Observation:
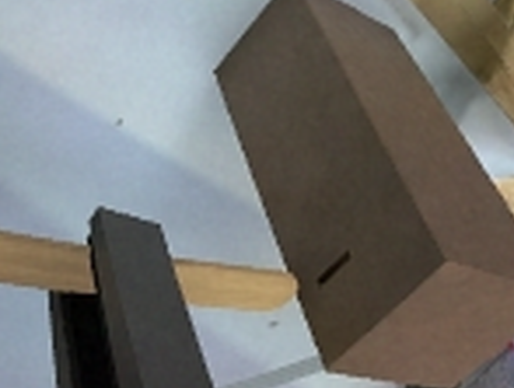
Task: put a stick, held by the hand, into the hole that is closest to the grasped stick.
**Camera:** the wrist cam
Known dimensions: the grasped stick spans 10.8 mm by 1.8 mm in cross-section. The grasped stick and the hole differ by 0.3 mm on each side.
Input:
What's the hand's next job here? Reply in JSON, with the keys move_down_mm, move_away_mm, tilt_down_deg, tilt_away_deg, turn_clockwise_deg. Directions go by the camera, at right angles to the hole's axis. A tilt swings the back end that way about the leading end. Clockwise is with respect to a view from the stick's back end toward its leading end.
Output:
{"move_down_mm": -7.5, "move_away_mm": -7.8, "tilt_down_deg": -7, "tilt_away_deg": 3, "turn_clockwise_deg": 11}
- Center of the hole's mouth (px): [333, 269]
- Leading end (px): [293, 293]
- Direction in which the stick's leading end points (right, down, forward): [0.75, 0.28, 0.59]
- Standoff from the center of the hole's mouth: 3 mm
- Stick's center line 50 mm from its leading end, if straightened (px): [100, 240]
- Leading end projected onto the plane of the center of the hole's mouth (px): [302, 295]
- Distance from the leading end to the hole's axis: 11 mm
